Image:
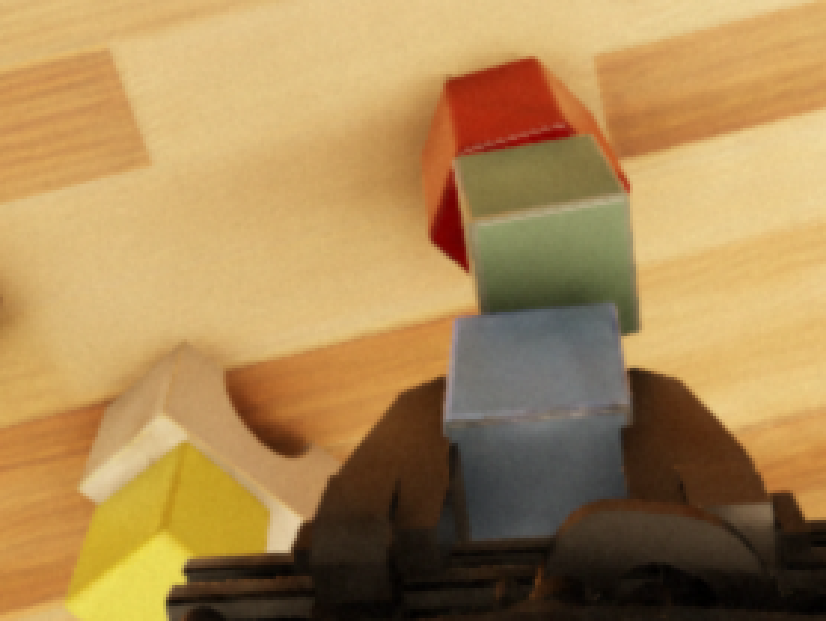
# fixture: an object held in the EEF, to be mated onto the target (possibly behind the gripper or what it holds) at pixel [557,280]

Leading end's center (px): (539, 374)
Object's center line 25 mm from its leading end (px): (552, 470)
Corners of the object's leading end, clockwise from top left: (451, 314), (614, 298), (623, 431), (468, 445)
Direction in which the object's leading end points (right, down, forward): [0.00, -0.36, 0.93]
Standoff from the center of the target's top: 2.8 mm
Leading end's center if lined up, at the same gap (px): (560, 288)
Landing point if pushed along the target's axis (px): (536, 365)
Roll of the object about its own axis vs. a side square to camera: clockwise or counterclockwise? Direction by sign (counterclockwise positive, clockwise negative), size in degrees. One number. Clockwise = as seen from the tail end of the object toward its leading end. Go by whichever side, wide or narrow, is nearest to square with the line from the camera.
-2
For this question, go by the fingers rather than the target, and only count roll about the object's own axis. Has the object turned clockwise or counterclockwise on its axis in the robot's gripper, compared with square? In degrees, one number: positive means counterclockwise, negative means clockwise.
-1
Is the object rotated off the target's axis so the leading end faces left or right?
Right
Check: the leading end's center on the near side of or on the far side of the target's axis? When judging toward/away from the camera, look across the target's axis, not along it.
Far side
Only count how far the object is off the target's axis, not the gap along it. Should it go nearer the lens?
Yes
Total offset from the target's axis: 18.1 mm
